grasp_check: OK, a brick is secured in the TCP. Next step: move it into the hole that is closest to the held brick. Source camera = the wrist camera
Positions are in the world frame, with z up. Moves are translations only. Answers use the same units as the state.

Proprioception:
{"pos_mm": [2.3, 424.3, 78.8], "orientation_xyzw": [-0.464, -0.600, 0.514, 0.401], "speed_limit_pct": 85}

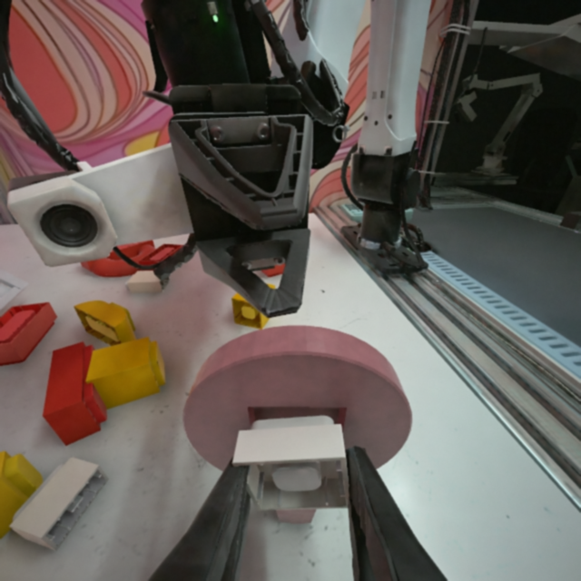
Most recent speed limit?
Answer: 85%
